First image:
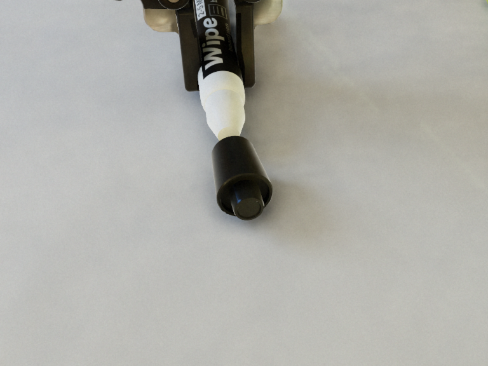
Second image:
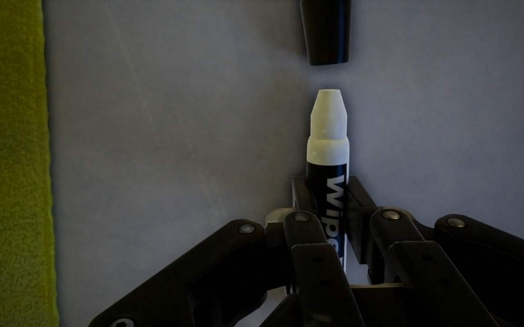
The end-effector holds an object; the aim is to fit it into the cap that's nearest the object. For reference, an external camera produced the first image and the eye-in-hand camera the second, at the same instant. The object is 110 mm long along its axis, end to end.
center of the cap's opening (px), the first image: (232, 153)
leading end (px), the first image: (228, 135)
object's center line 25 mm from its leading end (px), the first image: (222, 94)
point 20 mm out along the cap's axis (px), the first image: (223, 120)
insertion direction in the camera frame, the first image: [0.19, 0.63, -0.75]
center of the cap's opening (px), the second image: (329, 62)
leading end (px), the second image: (329, 89)
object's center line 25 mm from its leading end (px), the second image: (327, 151)
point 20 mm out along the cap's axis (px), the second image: (331, 113)
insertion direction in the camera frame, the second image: [-0.10, -0.95, -0.29]
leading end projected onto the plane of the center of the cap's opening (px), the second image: (328, 62)
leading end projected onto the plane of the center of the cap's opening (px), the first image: (233, 152)

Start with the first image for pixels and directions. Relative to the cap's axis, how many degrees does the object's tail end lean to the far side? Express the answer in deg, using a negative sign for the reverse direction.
-1

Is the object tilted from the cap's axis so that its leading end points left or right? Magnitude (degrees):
5° left

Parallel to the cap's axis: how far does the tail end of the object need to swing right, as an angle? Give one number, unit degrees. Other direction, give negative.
-5

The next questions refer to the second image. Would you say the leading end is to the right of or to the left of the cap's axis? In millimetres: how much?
0 mm
